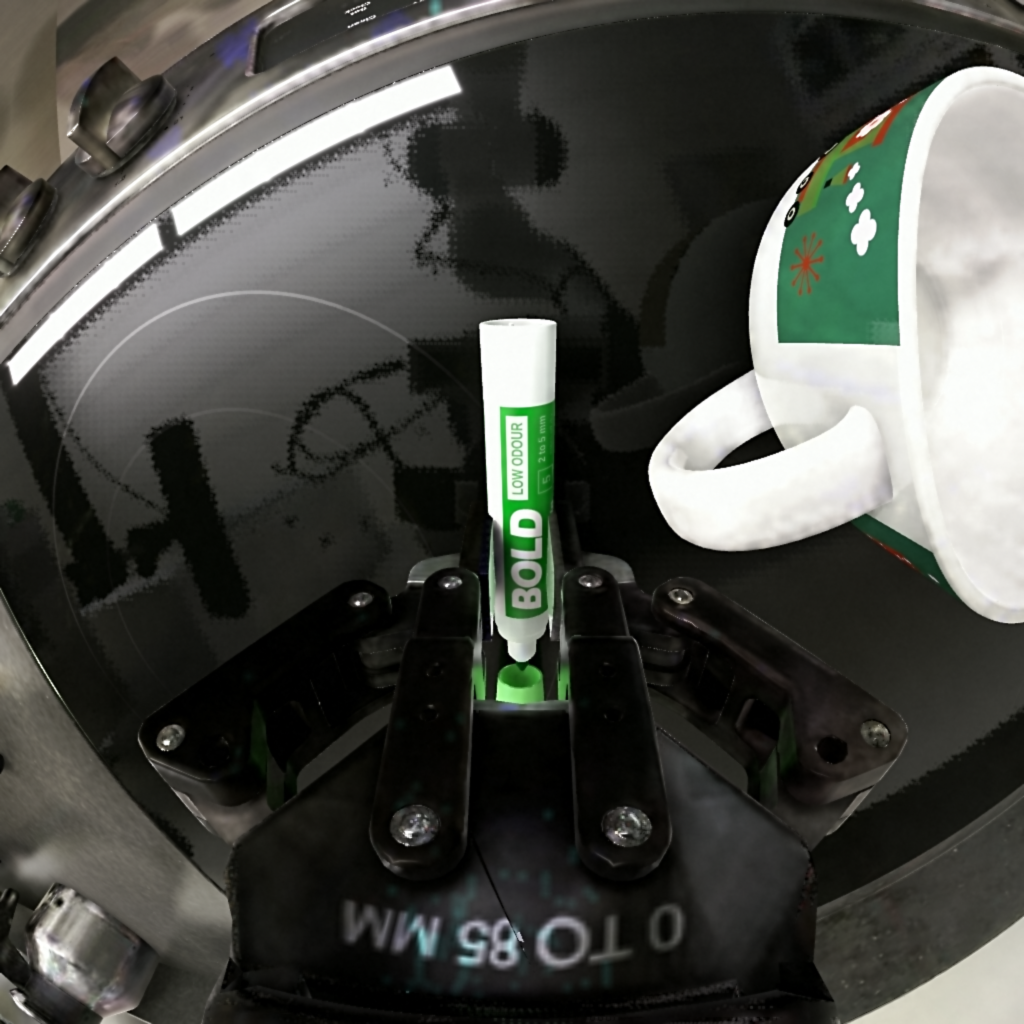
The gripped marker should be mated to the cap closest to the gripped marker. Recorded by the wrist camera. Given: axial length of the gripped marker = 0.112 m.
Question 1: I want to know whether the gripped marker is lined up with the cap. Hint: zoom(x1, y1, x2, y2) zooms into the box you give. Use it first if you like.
zoom(460, 590, 580, 710)
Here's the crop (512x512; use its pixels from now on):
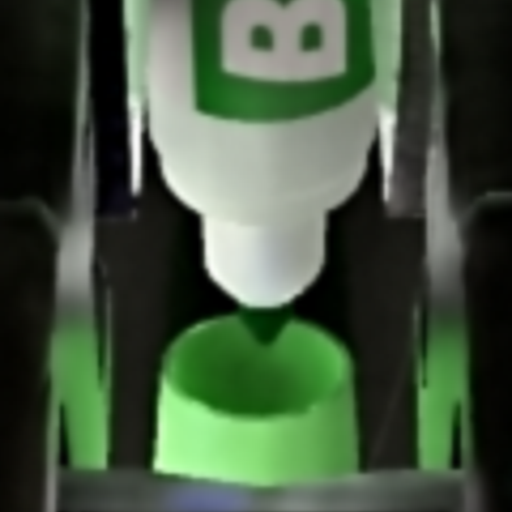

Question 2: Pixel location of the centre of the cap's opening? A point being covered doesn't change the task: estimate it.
(257, 365)

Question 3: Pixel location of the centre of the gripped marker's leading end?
(265, 338)

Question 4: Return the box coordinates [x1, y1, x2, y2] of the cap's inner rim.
[170, 317, 343, 416]

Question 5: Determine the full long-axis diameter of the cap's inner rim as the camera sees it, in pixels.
173 px

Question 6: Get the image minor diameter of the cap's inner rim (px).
99 px

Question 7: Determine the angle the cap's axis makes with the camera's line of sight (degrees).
54.1°

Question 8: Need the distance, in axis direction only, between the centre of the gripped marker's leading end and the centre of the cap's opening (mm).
0.8 mm

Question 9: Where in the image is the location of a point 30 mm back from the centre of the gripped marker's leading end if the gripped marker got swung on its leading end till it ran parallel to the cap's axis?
(265, 8)

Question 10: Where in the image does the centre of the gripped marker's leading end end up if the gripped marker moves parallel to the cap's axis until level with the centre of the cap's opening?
(265, 346)

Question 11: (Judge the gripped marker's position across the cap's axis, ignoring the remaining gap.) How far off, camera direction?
2.6 mm too far from the camera.

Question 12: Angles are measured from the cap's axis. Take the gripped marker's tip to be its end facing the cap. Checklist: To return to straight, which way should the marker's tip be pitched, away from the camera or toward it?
The tip should be pitched 9.9° toward the camera.

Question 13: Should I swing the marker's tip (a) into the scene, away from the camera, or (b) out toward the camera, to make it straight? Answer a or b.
b
